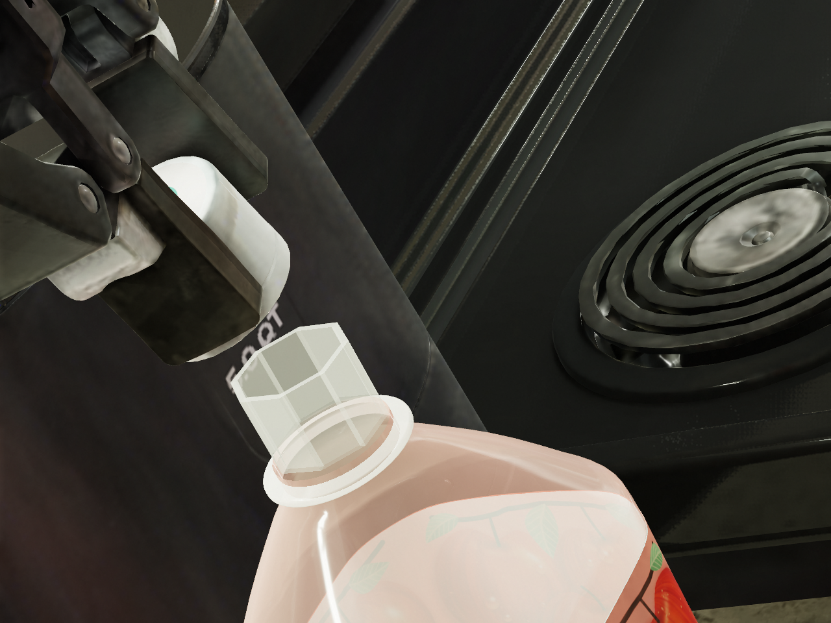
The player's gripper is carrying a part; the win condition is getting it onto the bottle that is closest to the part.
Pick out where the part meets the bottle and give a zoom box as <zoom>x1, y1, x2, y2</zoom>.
<zoom>30, 130, 420, 520</zoom>
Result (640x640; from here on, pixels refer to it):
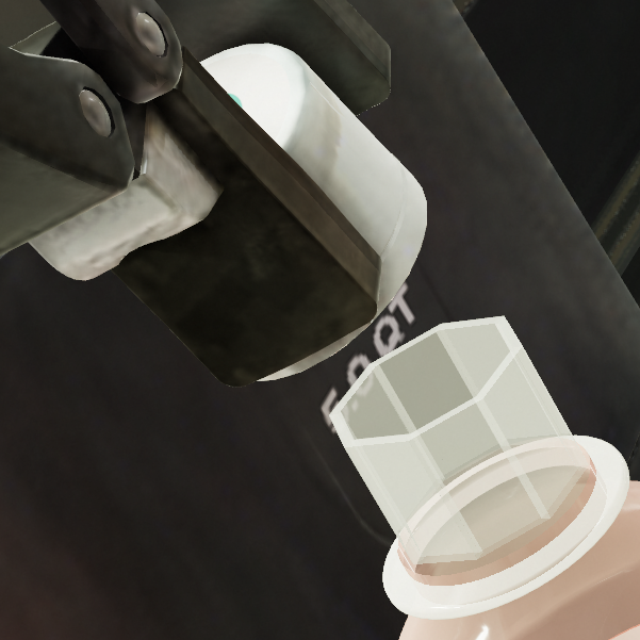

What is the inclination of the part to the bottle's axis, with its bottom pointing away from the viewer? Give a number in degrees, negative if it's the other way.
10

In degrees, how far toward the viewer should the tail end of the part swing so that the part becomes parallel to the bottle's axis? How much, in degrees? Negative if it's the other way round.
-10

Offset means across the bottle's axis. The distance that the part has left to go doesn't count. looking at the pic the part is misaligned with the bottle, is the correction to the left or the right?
to the right

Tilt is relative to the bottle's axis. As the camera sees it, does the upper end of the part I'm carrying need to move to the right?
Yes

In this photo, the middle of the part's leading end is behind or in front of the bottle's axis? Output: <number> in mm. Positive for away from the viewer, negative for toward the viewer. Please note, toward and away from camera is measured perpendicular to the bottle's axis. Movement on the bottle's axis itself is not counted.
-4.2

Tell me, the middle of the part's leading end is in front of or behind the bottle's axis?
in front
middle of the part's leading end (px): (318, 272)
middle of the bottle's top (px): (425, 380)
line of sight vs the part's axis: 58°
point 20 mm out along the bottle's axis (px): (346, 241)
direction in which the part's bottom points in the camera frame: [0.54, 0.61, 0.58]
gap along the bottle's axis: 20.2 mm
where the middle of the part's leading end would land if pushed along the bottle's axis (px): (399, 413)
